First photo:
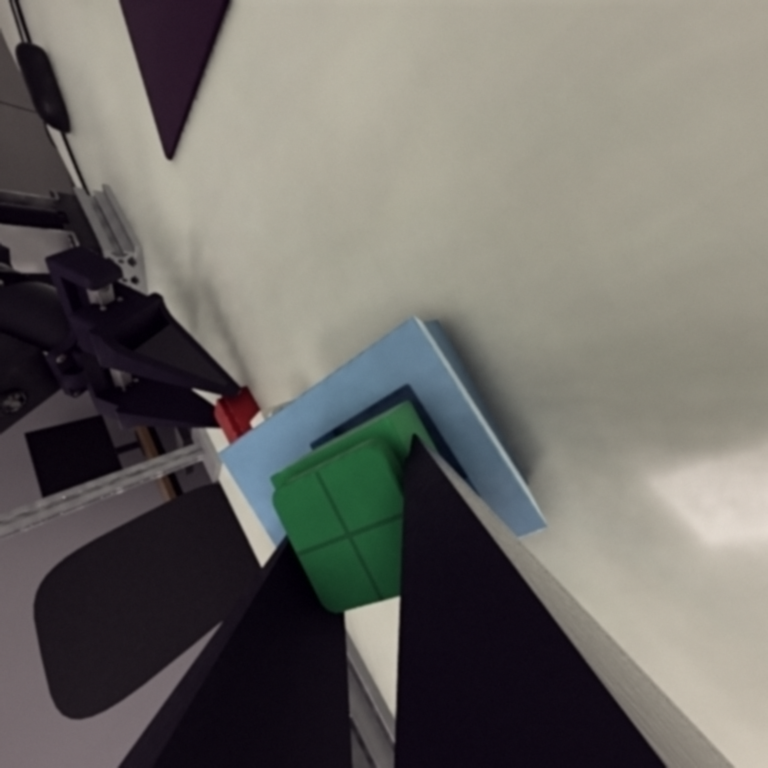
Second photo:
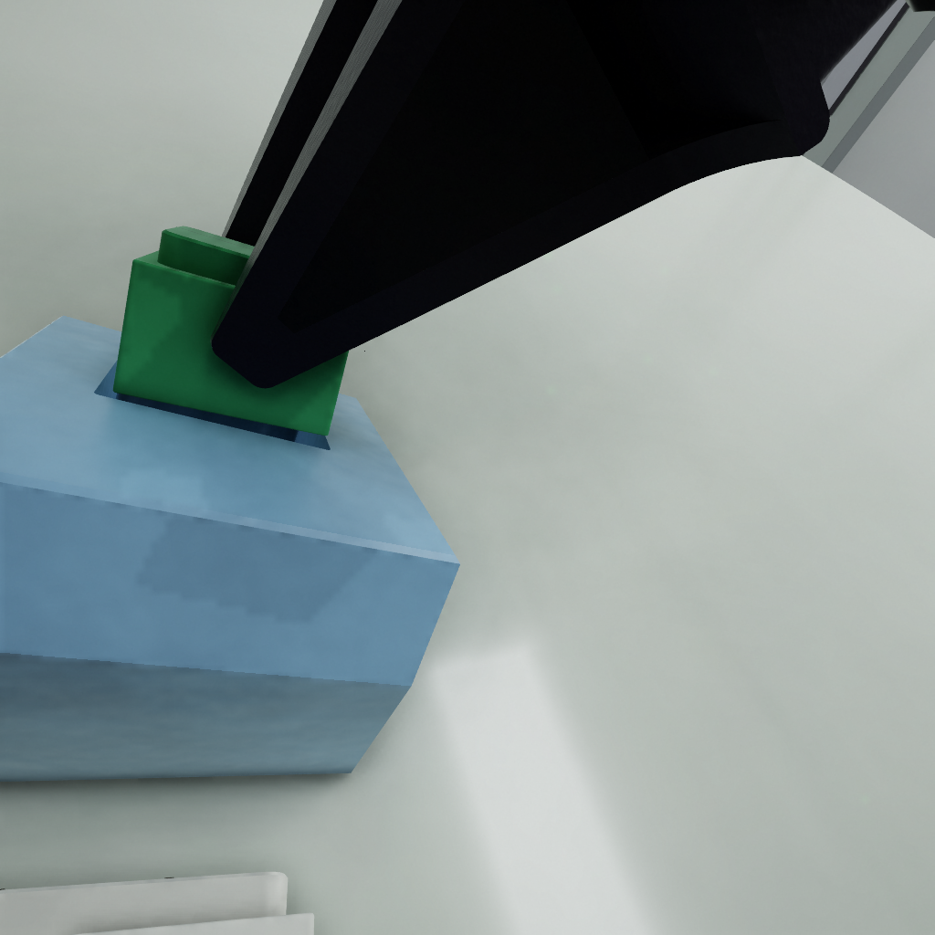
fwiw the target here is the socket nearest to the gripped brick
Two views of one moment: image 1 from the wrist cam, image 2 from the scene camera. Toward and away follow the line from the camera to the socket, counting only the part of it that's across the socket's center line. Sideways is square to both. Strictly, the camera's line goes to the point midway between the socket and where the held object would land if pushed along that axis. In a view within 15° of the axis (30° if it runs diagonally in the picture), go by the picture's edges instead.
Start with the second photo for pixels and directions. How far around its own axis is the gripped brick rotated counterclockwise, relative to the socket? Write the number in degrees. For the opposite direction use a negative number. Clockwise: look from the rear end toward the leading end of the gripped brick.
-3
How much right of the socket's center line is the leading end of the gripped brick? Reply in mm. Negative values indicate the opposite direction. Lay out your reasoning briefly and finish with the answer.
Leading end at (232, 389), socket at (222, 394)
Gap along the axis ≈ 1.6 mm
Pushed straight in, it lands at (230, 397)
Its miss has a component of 8.2 px right
Scale that way ≈ 6.09 px/mm
Offset = 8.2 / 6.09 = 1.3 mm
=> +1.3
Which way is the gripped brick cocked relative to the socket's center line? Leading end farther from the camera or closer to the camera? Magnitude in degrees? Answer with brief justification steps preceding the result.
If it were straight, the gripped brick would be seen about 75° from end-on
It's seen about 75° from end-on
Its rear end leans 75 - 75 = 0°
=> 0°
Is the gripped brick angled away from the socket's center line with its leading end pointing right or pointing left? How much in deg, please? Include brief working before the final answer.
Leading end at (232, 389)
10 mm back along its center line: (243, 334)
If it were straight, that would be at (247, 335)
The difference has a component of 3.8 px left
At about 6.27 px/mm, that's 3.8 / 6.27 = 0.6 mm
Its rear end leans asin(0.6 / 10) = 3° that way, so its leading end points right
=> right, 3°
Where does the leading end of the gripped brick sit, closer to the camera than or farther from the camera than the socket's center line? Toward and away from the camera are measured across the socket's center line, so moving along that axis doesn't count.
closer
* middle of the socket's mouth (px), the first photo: (389, 469)
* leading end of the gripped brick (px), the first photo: (386, 478)
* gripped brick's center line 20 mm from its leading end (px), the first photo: (357, 522)
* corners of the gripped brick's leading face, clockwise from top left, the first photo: (314, 448), (409, 399), (470, 513), (366, 549)
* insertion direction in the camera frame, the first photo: [0.25, -0.14, 0.96]
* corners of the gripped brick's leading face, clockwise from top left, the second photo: (149, 348), (316, 387), (328, 437), (111, 392)
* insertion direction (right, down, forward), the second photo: [-0.35, 0.90, 0.25]
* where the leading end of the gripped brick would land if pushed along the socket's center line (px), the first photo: (388, 475)
